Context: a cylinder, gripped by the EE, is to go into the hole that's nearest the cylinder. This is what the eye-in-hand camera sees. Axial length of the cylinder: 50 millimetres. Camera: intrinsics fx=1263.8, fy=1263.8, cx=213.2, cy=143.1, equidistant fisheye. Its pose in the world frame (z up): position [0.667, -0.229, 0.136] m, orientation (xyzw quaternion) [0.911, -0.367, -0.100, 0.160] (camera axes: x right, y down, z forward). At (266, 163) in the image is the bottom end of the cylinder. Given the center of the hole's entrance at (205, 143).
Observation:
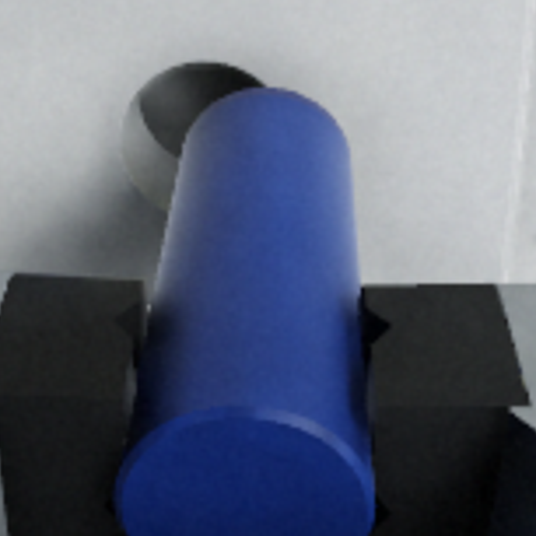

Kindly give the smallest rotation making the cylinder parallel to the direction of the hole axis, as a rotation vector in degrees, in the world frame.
[-2, 2, 0]
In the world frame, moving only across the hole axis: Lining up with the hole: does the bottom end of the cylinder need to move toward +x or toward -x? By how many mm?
4 mm -x
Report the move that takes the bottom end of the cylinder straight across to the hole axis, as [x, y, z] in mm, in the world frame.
[-4.3, 4.4, 0.0]
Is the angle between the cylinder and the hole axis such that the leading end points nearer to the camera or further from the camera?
nearer
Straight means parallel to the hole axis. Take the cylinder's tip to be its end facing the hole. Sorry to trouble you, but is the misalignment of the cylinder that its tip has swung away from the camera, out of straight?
No
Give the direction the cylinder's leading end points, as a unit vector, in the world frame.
[0.04, 0.04, -1.00]
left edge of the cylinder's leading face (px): (182, 152)
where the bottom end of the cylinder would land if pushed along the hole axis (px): (267, 146)
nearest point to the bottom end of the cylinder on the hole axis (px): (202, 160)
